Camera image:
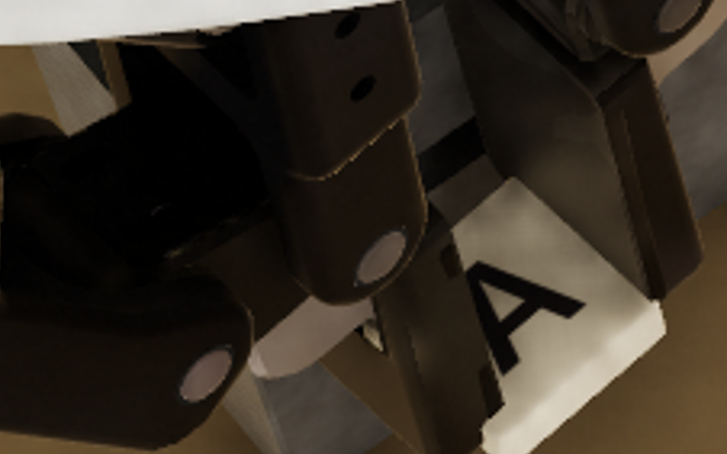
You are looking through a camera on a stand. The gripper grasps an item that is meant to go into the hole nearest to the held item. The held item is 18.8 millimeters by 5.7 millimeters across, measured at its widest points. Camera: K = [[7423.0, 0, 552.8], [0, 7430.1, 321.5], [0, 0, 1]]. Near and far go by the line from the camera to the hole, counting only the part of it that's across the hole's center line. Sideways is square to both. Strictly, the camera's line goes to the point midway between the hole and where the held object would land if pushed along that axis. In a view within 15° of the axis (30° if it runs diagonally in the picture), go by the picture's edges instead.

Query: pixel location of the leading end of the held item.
[439, 255]
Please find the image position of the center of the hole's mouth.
[476, 136]
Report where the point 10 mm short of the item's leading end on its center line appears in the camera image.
[516, 325]
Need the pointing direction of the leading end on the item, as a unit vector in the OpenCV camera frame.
[-0.66, -0.60, 0.45]
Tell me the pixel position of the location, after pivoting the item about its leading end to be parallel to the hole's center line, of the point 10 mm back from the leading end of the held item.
[505, 333]
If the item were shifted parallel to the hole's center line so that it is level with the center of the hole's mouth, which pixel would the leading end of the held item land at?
[392, 201]
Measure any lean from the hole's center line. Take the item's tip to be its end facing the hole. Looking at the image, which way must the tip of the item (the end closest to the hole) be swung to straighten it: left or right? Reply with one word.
right
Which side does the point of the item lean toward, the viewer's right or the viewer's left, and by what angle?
The viewer's left, 6.4°
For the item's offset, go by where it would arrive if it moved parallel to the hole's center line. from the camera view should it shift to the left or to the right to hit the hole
to the right
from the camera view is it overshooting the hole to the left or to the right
to the left
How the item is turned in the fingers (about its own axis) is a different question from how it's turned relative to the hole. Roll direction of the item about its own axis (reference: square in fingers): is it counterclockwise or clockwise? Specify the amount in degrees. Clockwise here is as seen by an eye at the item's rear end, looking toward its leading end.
0.3° clockwise
